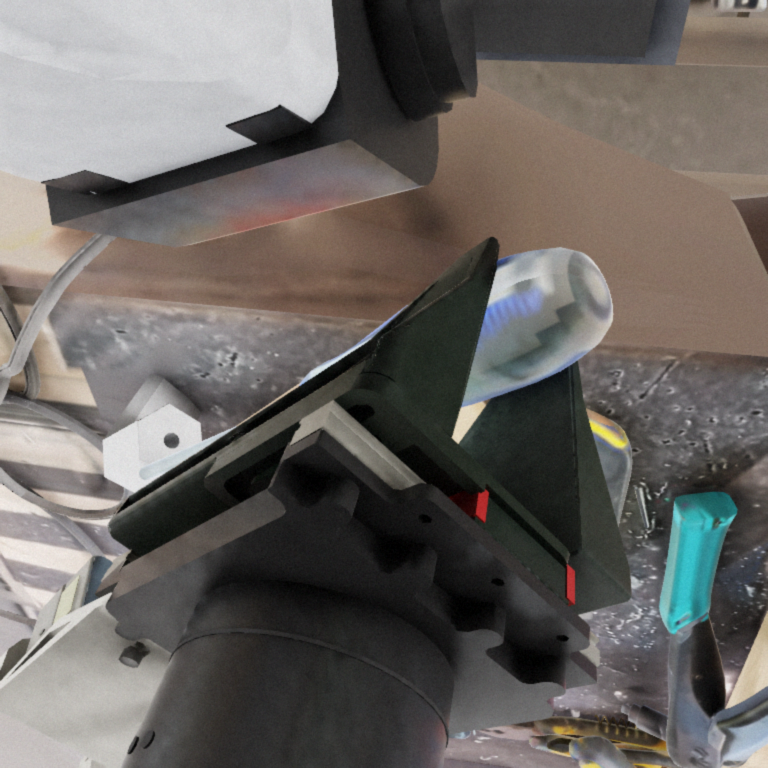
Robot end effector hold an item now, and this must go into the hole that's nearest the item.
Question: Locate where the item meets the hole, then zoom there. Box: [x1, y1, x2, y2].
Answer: [80, 390, 210, 520]
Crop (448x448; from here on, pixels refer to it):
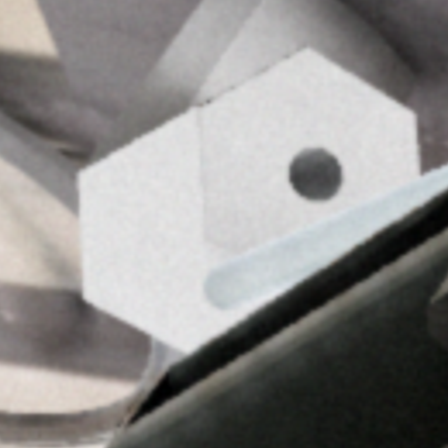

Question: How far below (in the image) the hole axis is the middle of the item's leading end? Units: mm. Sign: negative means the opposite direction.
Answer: 9.7

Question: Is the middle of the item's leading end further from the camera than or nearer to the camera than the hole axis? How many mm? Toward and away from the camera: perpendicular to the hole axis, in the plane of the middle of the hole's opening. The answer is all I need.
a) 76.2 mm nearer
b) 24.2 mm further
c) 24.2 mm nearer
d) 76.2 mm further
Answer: c

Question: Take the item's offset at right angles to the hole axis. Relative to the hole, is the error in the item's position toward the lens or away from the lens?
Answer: Toward the lens

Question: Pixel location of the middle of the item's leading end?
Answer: [222, 289]

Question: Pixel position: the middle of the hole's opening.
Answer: [316, 174]

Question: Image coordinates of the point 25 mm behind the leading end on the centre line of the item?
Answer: [304, 254]

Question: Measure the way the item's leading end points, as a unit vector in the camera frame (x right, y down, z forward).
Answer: [-0.68, 0.28, 0.67]

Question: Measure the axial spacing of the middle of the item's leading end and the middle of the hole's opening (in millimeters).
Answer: 6.2

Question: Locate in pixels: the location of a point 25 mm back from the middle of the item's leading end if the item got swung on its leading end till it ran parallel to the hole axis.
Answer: [303, 254]

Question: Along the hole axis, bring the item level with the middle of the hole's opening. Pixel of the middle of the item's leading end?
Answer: [203, 297]
